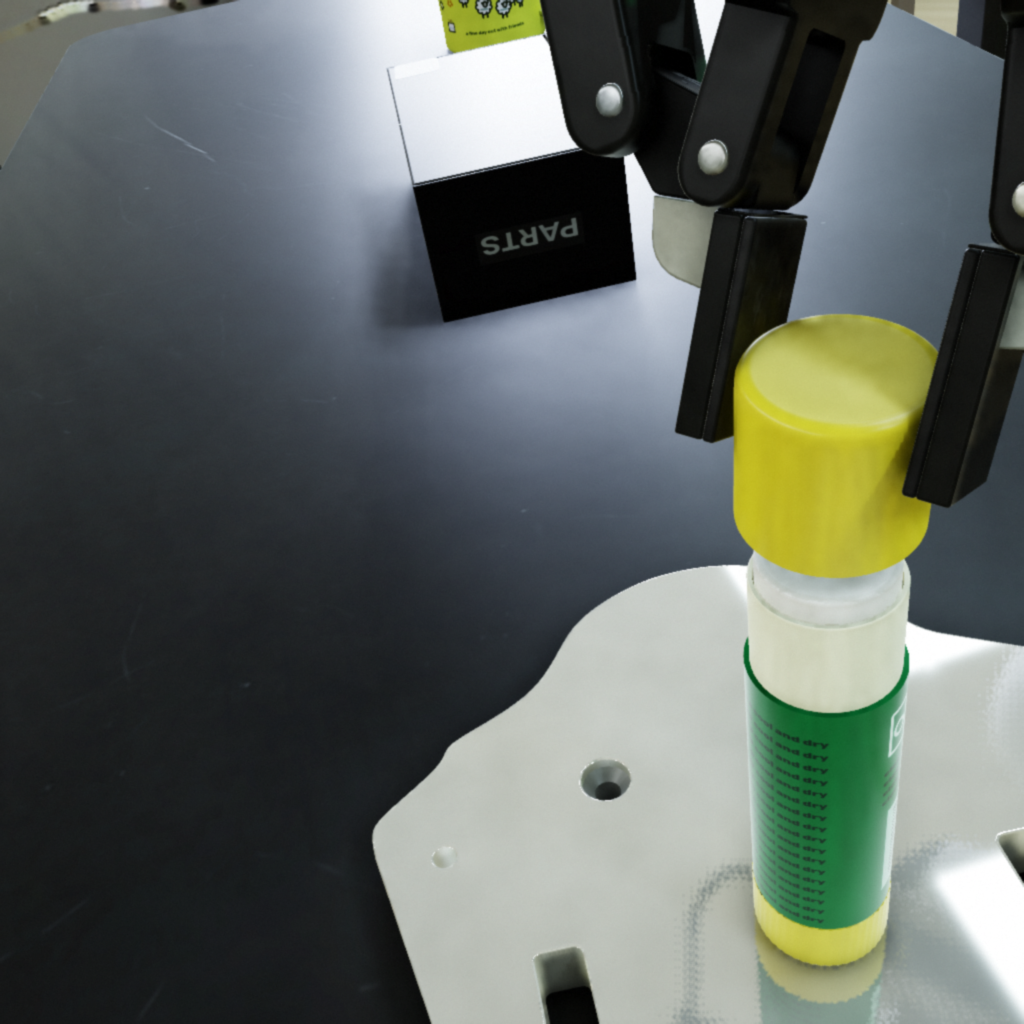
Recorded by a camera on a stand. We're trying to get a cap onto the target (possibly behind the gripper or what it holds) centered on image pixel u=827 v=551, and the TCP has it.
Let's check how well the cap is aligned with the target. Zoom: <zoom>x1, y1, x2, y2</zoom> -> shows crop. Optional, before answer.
<zoom>600, 260, 990, 650</zoom>
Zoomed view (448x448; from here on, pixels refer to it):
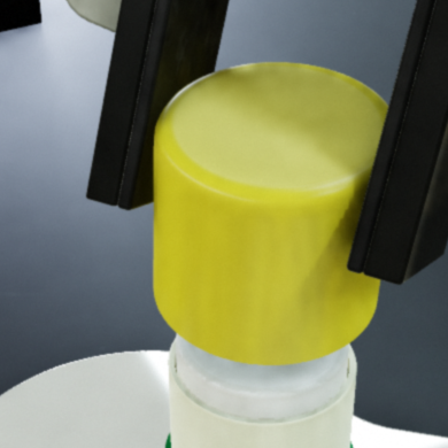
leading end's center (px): (263, 287)
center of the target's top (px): (260, 334)
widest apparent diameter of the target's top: 174 px
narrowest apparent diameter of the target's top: 110 px
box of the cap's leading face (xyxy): [153, 217, 376, 366]
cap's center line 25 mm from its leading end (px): (273, 150)
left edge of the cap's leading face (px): (153, 282)
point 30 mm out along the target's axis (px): (264, 165)
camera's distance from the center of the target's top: 19.2 cm
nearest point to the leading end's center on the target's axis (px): (261, 298)
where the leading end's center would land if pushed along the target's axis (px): (262, 324)
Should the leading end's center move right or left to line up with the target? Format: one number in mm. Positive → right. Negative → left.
0
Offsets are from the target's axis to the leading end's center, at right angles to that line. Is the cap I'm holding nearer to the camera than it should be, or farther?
It's farther than it should be.
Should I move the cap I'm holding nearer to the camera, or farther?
I should move it nearer.
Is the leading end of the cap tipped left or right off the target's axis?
left
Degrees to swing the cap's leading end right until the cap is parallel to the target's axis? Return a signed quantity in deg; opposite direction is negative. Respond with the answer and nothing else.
2
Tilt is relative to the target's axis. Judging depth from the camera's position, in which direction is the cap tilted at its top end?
Toward the camera's position
